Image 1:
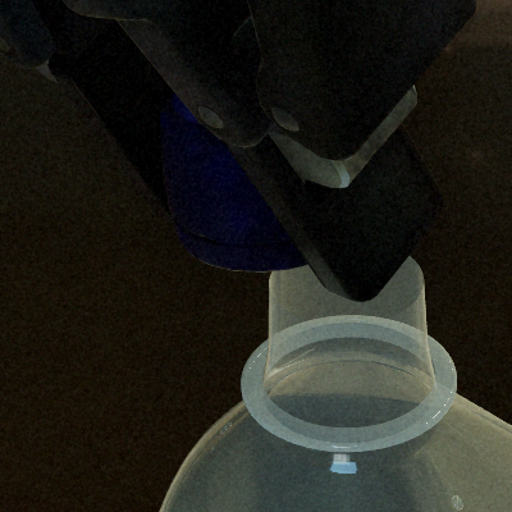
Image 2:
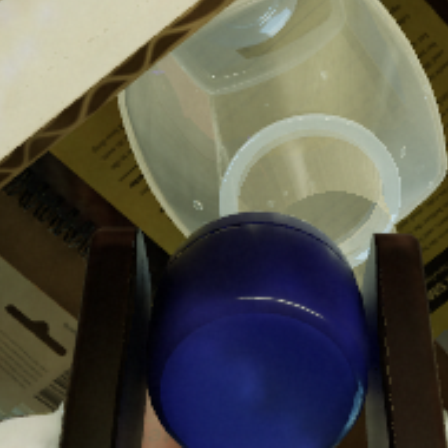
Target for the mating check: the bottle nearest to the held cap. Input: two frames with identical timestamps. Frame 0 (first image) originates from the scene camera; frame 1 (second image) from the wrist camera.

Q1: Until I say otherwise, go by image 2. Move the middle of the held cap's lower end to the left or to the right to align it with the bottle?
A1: Right
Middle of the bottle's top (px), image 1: (346, 280)
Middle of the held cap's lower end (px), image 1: (277, 223)
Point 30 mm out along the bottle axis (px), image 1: (342, 103)
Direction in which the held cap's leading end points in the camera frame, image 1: [0.10, 0.88, 0.47]
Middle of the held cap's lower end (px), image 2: (258, 294)
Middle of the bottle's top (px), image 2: (329, 255)
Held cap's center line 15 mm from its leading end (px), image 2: (257, 358)
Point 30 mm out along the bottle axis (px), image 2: (371, 381)
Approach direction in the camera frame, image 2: [-0.10, -0.34, 0.94]
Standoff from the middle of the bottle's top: 6 mm
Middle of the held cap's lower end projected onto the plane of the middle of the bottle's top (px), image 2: (254, 272)
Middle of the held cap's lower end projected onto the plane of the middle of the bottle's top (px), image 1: (278, 256)
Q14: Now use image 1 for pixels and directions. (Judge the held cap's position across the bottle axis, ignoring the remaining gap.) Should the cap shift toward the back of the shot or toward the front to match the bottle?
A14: Toward the front
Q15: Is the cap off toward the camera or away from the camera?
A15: away from the camera
